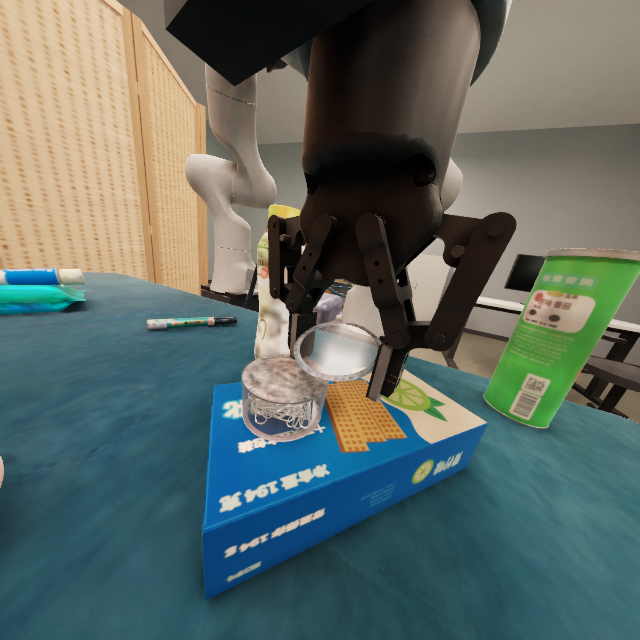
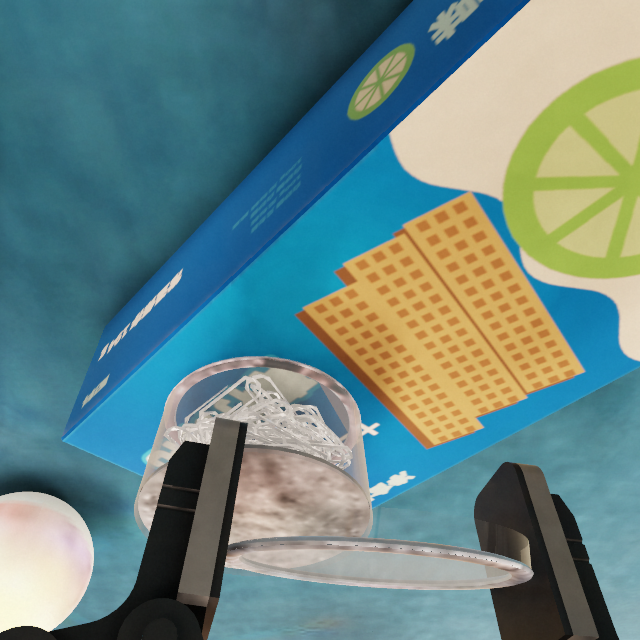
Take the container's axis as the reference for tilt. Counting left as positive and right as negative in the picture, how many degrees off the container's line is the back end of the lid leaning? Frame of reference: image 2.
4°
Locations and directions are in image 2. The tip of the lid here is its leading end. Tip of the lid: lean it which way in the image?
Left
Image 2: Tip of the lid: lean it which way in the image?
Left
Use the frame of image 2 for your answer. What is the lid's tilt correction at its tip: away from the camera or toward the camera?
The tip needs 19° away from the camera.
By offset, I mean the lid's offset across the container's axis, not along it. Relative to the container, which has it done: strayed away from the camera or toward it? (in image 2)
toward
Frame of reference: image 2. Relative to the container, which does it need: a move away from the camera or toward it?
away
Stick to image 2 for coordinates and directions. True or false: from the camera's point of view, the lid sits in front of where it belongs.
True
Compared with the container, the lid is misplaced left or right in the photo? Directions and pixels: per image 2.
Right
